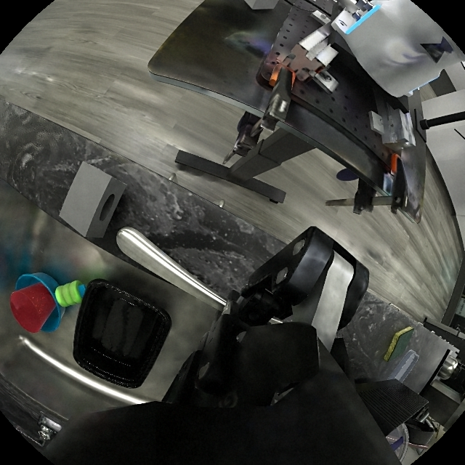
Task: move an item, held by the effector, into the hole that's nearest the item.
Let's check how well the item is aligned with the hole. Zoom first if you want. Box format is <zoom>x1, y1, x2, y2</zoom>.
<zoom>70, 150, 210, 290</zoom>
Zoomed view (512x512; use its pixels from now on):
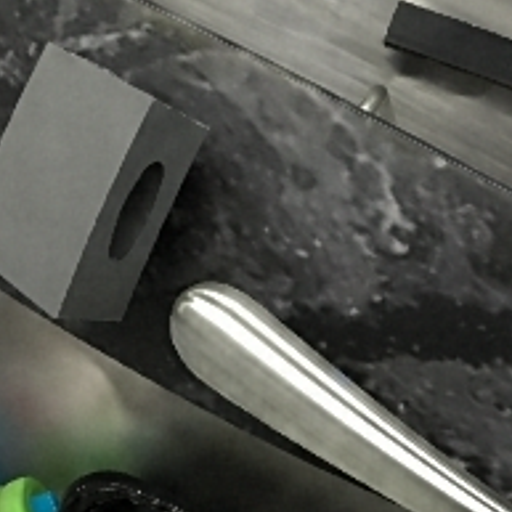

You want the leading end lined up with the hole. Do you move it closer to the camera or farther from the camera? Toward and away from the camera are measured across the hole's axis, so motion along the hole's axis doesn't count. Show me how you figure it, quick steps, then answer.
Leading end at [176, 300], hole at [136, 211]
Gap along the axis ≈ 13.0 mm
Pushed straight in, it lands at [135, 273]
Its miss has a component of 30.3 px farther from the camera
Scale that way ≈ 2.64 px/mm
Offset = 30.3 / 2.64 = 11.5 mm
=> closer

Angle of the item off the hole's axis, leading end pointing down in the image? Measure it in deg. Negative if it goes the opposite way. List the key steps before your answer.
Leading end at [176, 300]
50 mm back along its center line: [365, 440]
If it were straight, that would be at [372, 420]
The difference has a component of 22.8 px down in the image
At about 5.08 px/mm, that's 22.8 / 5.08 = 4.5 mm
Its back end leans asin(4.5 / 50) = 5° that way, so its leading end points up in the image
=> -5

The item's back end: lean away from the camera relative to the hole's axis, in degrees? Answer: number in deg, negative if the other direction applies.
7

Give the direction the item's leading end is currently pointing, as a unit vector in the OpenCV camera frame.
[-0.83, -0.55, -0.06]

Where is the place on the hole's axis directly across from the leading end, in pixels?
[179, 238]
